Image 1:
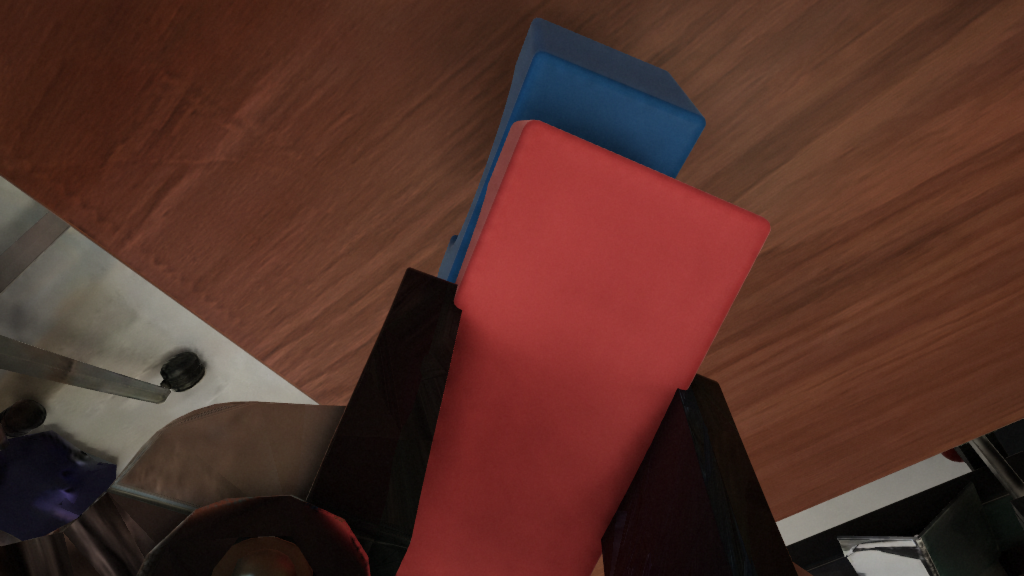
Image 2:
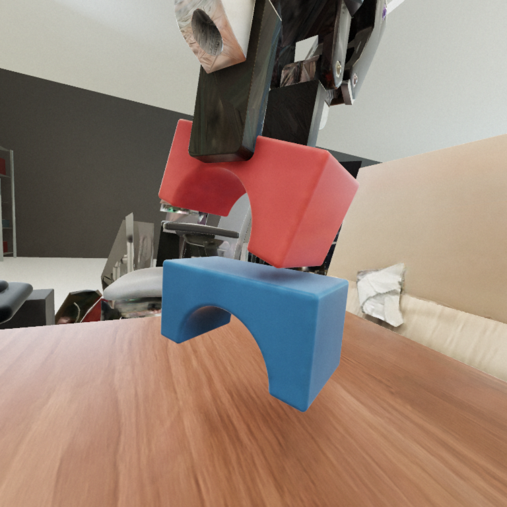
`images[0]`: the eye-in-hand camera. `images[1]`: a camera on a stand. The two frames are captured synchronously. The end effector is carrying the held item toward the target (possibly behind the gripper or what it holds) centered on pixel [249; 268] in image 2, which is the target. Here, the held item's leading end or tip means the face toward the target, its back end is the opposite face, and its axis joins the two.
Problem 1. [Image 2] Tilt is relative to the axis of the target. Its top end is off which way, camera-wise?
Toward the camera.
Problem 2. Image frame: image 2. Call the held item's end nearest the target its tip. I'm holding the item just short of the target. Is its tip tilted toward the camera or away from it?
Away from the camera.
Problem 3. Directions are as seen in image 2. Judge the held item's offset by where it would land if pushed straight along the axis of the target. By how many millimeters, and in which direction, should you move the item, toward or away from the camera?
5.6 mm toward the camera
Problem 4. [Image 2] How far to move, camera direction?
5.6 mm toward the camera.
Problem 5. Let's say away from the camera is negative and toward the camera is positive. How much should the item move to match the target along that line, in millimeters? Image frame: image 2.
+5.6 mm
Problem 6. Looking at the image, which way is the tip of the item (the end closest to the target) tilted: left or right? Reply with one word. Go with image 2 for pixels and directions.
left
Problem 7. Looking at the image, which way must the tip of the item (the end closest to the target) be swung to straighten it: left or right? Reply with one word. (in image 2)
right
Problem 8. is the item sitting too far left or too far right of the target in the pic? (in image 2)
too far left
